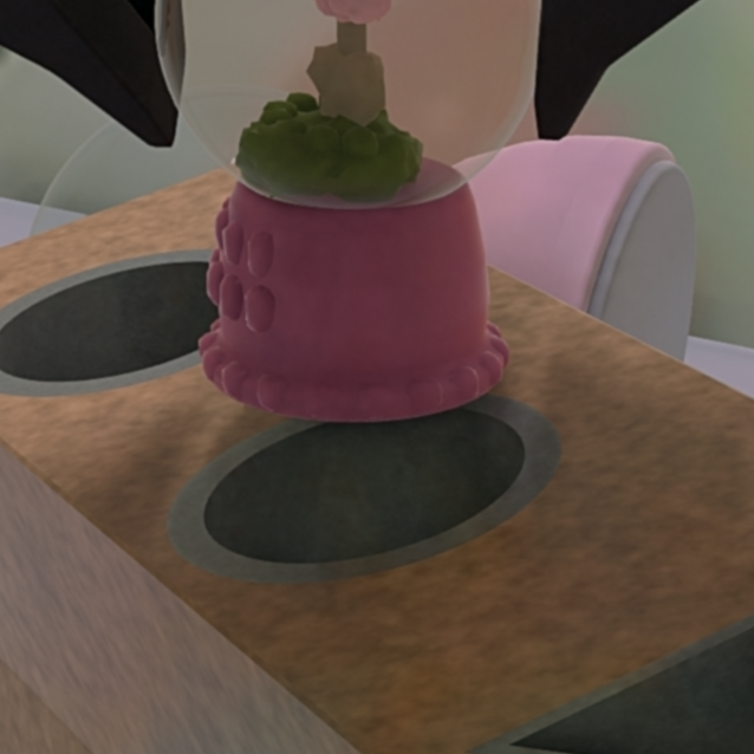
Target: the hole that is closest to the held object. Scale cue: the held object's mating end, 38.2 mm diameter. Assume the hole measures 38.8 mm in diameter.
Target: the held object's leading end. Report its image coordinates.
(354,371)
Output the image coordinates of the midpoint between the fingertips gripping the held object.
(361,100)
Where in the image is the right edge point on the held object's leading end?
(506,366)
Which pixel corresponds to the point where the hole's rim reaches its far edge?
(348,416)
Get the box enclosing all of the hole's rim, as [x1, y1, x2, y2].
[204, 406, 525, 563]
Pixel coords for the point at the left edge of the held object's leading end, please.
(199,375)
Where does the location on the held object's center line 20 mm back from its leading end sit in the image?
(353,214)
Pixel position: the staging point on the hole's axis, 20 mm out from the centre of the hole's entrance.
(326,329)
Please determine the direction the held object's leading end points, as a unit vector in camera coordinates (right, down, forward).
[-0.04, 0.91, 0.41]
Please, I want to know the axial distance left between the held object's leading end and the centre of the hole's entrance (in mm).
7.1
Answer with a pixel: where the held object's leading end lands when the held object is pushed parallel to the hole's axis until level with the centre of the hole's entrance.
(367,422)
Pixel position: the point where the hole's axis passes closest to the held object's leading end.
(351,428)
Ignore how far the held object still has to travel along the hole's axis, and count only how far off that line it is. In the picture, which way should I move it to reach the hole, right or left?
left
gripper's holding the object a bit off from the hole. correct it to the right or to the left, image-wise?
to the left
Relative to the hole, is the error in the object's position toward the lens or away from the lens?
Away from the lens
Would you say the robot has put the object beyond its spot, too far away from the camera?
Yes
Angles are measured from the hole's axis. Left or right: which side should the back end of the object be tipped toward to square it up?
Left
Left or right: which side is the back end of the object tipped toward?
Right
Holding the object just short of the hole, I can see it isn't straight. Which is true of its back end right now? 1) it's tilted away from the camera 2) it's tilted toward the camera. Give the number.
1
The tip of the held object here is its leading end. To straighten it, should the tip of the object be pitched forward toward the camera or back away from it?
The tip should be pitched back away from the camera.
